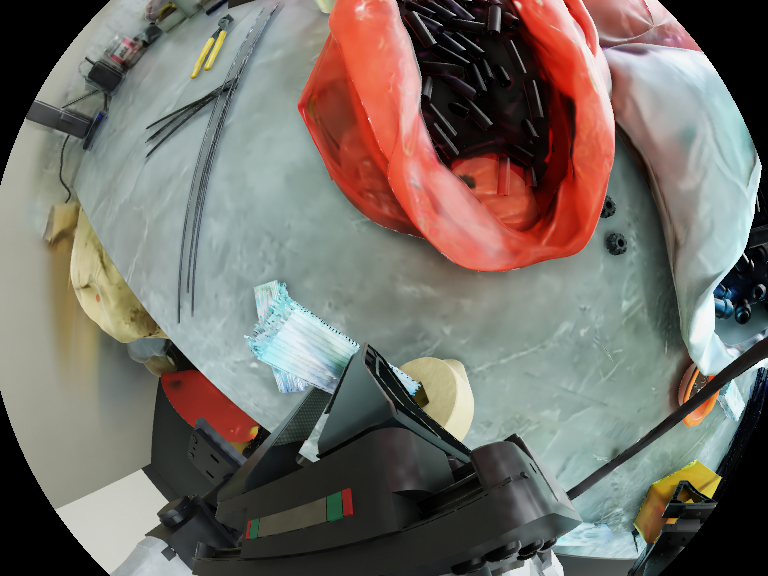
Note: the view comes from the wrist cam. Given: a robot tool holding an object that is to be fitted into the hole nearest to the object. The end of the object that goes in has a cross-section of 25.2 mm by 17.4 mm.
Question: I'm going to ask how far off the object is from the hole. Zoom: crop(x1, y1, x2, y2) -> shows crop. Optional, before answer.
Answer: crop(280, 260, 480, 460)
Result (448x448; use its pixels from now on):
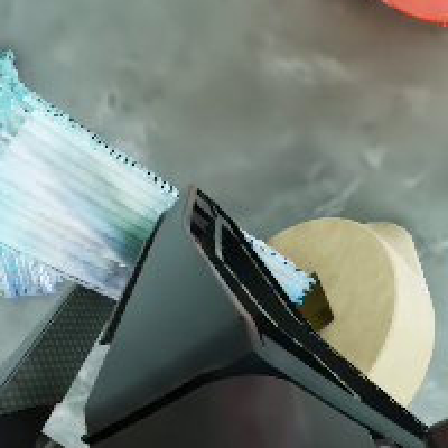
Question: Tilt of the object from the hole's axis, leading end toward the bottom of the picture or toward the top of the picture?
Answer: Up
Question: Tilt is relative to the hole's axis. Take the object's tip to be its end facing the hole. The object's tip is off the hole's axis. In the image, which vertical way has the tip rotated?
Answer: Up
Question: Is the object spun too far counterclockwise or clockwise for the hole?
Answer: Counterclockwise
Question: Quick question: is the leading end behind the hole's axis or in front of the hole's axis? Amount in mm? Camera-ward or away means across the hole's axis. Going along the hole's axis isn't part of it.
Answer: 4.3 mm behind
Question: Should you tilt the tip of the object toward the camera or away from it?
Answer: toward
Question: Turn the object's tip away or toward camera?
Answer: toward
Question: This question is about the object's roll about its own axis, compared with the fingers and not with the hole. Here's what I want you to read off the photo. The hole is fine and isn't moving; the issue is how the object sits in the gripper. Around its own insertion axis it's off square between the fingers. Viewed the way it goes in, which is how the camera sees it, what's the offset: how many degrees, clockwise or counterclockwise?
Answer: 23 degrees counterclockwise
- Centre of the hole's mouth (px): [285, 321]
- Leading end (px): [273, 304]
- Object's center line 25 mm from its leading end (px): [220, 278]
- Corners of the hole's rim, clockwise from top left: [241, 323], [315, 270], [336, 318], [254, 374]
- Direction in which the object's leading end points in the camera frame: [0.57, 0.54, 0.62]
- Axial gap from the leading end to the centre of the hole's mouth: 3.4 mm
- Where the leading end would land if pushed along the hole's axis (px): [281, 310]
